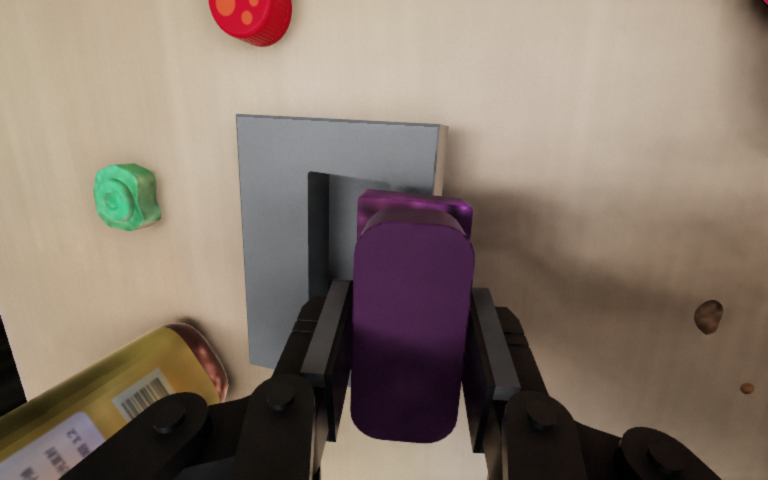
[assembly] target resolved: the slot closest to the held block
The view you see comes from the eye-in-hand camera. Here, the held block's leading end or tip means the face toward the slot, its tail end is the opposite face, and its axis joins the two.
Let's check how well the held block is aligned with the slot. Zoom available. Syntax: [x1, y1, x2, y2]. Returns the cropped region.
[290, 0, 700, 410]
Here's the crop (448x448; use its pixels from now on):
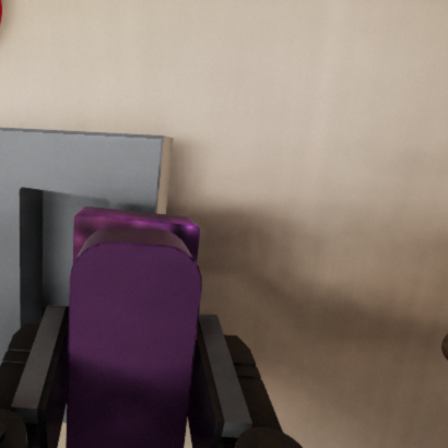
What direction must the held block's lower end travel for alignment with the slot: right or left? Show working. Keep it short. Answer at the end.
Leading end at [129, 315], slot at [60, 283]
Gap along the axis ≈ 15.6 mm
Pushed straight in, it lands at [138, 297]
Its miss has a component of 78.0 px right
Scale that way ≈ 2.75 px/mm
Offset = 78.0 / 2.75 = 28.4 mm
So: Left
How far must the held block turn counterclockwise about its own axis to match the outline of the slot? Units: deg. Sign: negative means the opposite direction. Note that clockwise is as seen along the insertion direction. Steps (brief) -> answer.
Across its leading end, its midline runs from [78, 311] to [181, 318]
Matched to the slot, that would run from [78, 311] to [181, 319]
So it's rolled about 1° counterclockwise
So: -1
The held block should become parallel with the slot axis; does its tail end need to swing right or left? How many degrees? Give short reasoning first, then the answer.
Leading end at [129, 315]
30 mm back along its center line: [129, 363]
If it were straight, that would be at [104, 363]
The difference has a component of 24.5 px right
At about 4.14 px/mm, that's 24.5 / 4.14 = 5.9 mm
Its tail end leans asin(5.9 / 30) = 11° that way, so its leading end points left
So: 11° left
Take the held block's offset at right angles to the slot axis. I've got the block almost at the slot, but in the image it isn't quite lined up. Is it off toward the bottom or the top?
bottom
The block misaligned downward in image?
Yes
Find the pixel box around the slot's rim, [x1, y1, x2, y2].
[19, 187, 110, 372]
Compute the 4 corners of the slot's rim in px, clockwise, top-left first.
[19, 187], [110, 195], [99, 372], [19, 357]
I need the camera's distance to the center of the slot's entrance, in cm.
14.6 cm
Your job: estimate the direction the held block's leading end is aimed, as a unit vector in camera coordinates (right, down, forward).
[0.07, -0.26, 0.96]
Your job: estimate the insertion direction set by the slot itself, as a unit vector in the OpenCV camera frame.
[0.26, -0.26, 0.93]
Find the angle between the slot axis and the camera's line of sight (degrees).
28
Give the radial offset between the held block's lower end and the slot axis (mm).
28.5
